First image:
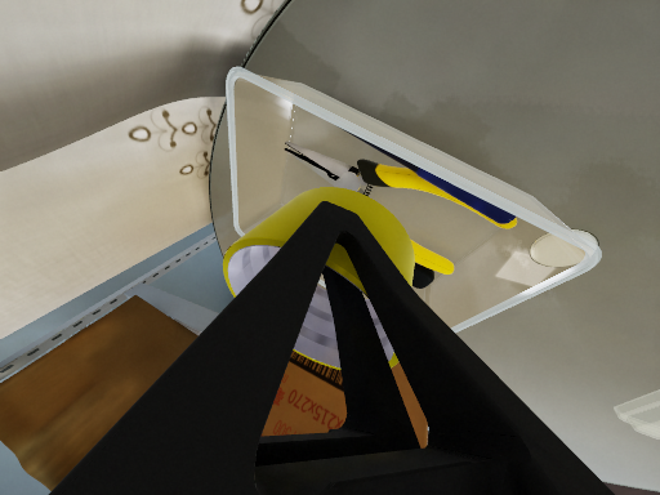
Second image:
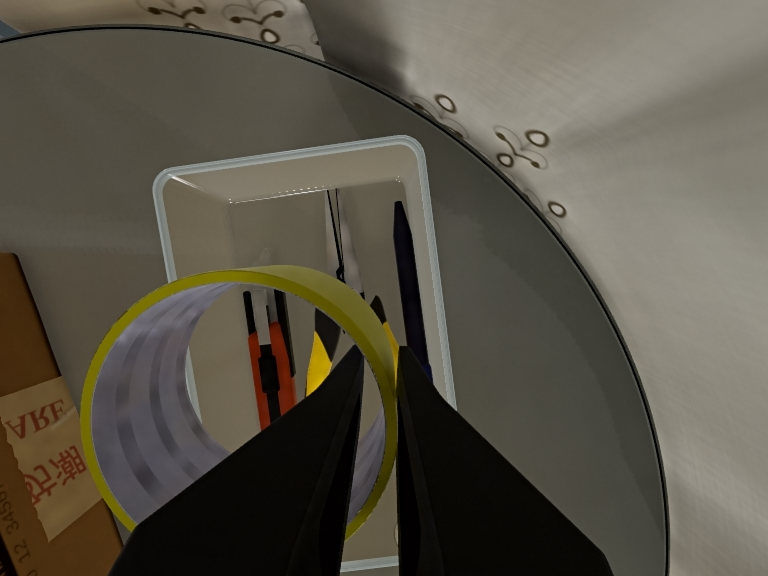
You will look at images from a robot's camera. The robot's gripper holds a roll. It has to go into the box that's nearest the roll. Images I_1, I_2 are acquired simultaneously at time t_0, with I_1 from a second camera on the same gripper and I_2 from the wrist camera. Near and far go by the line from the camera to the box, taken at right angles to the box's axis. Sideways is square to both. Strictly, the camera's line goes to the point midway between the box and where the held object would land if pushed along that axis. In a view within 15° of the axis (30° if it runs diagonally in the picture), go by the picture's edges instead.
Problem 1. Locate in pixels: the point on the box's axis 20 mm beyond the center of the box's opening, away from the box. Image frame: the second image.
[304, 387]
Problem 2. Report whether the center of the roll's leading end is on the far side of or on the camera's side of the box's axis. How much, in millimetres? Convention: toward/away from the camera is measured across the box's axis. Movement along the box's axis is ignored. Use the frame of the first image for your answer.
far side, 11.4 mm
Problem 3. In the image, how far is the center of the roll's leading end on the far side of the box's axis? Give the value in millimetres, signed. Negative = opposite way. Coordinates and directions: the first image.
11.4
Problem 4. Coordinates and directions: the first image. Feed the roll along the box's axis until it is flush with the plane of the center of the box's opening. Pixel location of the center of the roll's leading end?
[340, 252]
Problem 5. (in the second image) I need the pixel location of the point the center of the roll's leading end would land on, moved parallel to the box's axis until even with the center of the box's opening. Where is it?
[287, 372]
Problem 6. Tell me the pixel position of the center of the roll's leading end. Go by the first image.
[339, 255]
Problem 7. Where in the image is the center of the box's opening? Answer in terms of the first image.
[348, 240]
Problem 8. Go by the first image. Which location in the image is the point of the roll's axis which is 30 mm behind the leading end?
[317, 291]
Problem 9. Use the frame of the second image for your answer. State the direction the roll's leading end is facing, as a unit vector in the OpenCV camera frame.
[0.01, -0.09, 1.00]
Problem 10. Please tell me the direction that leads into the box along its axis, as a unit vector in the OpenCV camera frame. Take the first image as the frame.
[0.41, -0.56, 0.72]
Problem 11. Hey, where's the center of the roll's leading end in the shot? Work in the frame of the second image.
[285, 374]
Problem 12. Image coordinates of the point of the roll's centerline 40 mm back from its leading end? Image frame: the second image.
[246, 419]
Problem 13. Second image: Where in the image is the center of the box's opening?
[316, 370]
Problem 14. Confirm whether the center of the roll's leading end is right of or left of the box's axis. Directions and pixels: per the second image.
left
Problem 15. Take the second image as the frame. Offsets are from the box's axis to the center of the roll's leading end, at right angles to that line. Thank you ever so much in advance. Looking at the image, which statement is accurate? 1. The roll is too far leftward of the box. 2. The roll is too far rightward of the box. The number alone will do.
1
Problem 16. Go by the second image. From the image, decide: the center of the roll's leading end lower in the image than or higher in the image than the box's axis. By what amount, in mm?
lower, 0.7 mm
